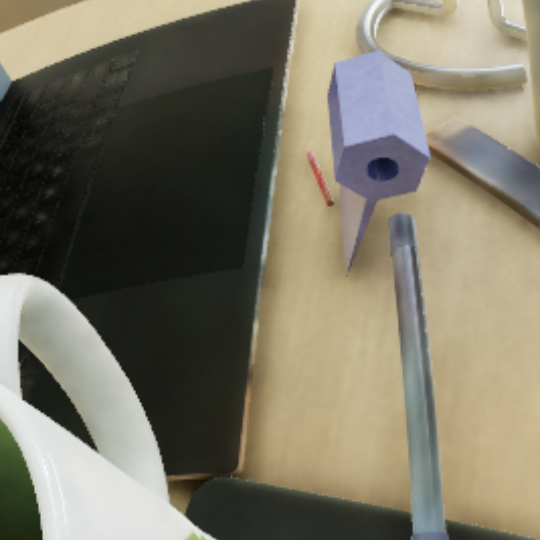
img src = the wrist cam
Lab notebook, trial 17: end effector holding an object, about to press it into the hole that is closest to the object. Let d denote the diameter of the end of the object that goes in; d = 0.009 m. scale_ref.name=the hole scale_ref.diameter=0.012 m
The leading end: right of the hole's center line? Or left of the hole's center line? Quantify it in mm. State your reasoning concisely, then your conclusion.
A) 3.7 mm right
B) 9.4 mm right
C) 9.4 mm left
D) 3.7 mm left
Leading end at (400,219), hole at (382,169)
Gap along the axis ≈ 23.5 mm
Pushed straight in, it lands at (393,174)
Its miss has a component of 10.3 px right
Scale that way ≈ 2.82 px/mm
Offset = 10.3 / 2.82 = 3.7 mm
Answer: A
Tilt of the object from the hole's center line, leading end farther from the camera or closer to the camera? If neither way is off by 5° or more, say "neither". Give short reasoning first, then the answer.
If it were straight, the object would be seen about 47° from end-on
It's seen about 48° from end-on
Its rear end leans 48 - 47 = 1° farther from the camera, so its leading end points closer to the camera
Answer: neither
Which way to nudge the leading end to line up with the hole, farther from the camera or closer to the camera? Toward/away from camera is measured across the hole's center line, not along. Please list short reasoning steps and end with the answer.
Leading end at (400,219), hole at (382,169)
Gap along the axis ≈ 23.5 mm
Pushed straight in, it lands at (393,174)
Its miss has a component of 5.8 px farther from the camera
Scale that way ≈ 1.97 px/mm
Offset = 5.8 / 1.97 = 2.9 mm
Answer: Closer
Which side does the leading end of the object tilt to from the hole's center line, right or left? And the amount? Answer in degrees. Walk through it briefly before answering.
Leading end at (400,219)
50 mm back along its center line: (414,342)
If it were straight, that would be at (417,340)
The difference has a component of 3.3 px left
At about 3.32 px/mm, that's 3.3 / 3.32 = 1.0 mm
Its rear end leans asin(1.0 / 50) = 1° that way, so its leading end points right
Answer: Right, 1°
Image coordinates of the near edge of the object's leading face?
(399,211)
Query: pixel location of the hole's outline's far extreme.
(384,181)
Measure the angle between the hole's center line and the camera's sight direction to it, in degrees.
43°
